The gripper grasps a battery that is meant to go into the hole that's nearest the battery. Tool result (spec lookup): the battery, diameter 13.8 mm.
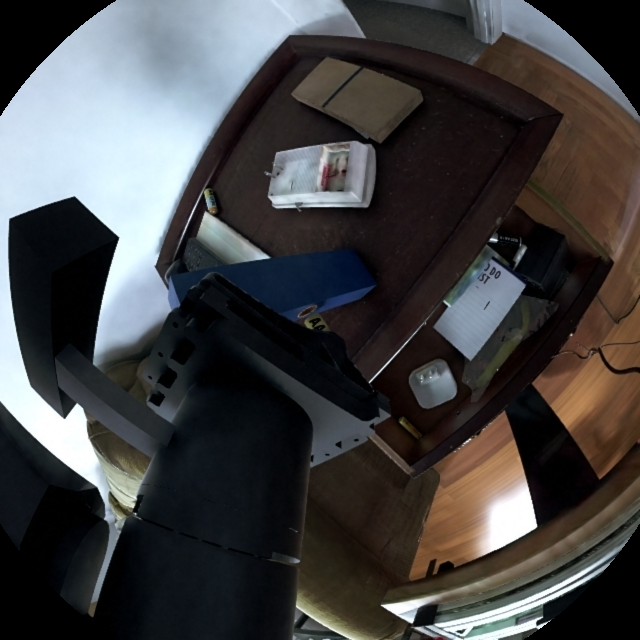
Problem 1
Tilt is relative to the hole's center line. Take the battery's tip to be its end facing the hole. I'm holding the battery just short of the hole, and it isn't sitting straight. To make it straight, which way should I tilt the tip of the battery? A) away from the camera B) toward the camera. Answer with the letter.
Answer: B
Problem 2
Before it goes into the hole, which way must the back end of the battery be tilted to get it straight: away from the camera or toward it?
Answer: The back end must be tilted 8° away from the camera.
